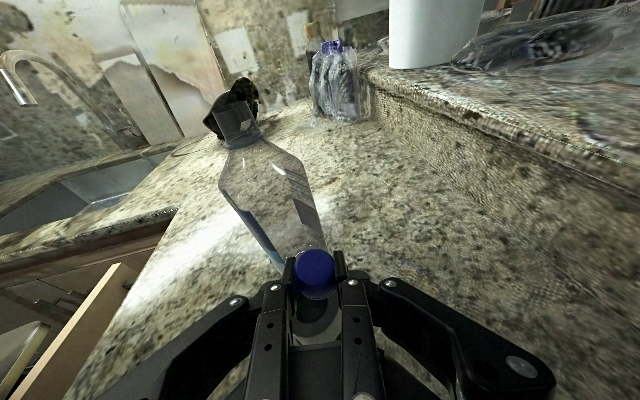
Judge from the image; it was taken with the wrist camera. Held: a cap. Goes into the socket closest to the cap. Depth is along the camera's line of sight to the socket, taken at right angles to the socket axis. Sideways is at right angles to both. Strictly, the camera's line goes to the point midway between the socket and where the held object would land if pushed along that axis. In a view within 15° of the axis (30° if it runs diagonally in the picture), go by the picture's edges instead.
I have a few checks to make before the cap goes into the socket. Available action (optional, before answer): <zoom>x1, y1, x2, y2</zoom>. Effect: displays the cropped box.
<zoom>250, 240, 390, 380</zoom>
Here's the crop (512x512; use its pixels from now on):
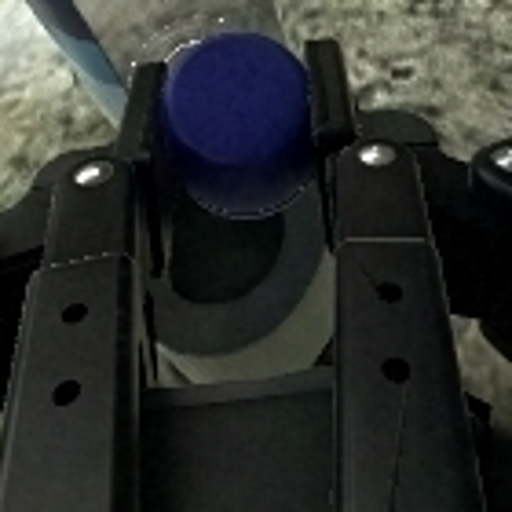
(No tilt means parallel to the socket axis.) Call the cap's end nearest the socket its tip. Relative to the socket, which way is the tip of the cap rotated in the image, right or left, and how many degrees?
Left, 7 degrees
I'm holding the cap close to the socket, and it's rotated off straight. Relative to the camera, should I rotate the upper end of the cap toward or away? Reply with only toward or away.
away
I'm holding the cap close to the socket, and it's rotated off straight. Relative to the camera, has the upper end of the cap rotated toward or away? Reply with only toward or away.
toward
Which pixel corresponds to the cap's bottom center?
[246, 142]
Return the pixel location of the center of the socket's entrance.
[217, 228]
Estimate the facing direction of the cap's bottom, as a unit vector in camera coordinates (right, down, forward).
[0.03, 0.71, 0.71]
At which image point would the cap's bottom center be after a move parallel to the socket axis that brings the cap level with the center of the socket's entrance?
[279, 217]
